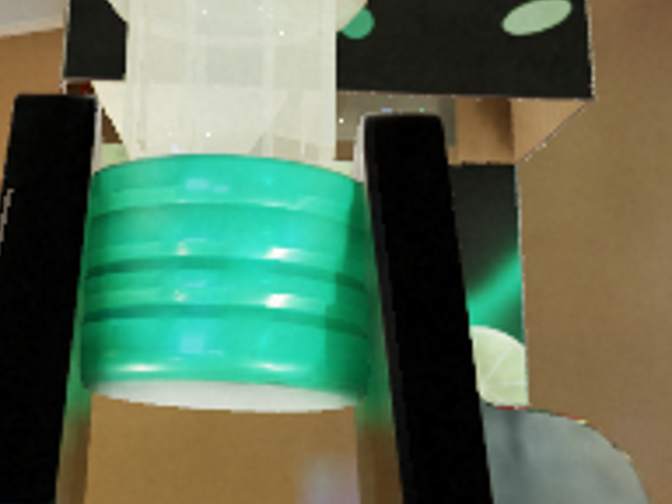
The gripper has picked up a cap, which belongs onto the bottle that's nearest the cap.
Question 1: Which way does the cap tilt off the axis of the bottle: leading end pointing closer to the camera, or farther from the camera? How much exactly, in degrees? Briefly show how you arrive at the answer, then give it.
Leading end at (227, 188)
10 mm back along its center line: (223, 304)
If it were straight, that would be at (223, 304)
The difference has a component of 0.4 px closer to the camera
At about 1.64 px/mm, that's 0.4 / 1.64 = 0.2 mm
Its back end leans asin(0.2 / 10) = 1° that way, so its leading end points farther from the camera
So: 1° farther
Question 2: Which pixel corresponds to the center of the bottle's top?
(229, 153)
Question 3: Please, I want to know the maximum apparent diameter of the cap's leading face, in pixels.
294
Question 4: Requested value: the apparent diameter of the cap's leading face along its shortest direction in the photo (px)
70
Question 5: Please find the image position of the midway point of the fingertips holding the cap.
(227, 165)
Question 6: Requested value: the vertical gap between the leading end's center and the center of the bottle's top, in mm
3.9
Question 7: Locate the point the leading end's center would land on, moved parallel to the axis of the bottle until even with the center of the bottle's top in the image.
(229, 145)
